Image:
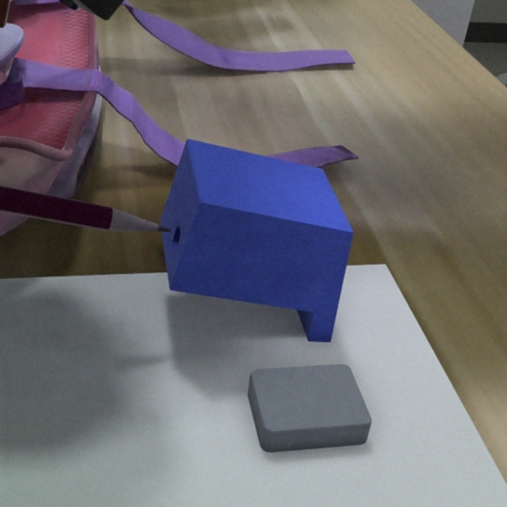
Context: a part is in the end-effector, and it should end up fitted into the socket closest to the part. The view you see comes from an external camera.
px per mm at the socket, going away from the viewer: 0.7
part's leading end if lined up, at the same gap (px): [169, 237]
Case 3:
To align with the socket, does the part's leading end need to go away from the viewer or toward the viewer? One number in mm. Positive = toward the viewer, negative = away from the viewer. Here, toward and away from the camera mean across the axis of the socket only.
-0.3
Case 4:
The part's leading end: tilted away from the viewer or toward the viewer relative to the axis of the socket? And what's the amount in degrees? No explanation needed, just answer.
away, 1°
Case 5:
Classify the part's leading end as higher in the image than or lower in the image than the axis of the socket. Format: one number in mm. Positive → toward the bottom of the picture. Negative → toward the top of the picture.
-2.2
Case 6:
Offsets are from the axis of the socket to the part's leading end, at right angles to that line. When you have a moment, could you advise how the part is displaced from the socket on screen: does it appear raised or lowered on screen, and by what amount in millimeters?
Raised, 2.2 mm
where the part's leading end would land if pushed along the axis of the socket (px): [177, 231]
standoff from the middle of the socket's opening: 2.6 mm
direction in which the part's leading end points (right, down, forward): [0.92, 0.17, 0.36]
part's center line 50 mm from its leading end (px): [20, 202]
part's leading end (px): [170, 230]
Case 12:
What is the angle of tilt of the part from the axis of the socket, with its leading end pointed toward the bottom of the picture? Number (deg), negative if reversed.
0
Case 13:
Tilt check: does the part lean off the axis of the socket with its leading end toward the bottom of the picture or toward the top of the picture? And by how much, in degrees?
0°
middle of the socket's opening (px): [176, 238]
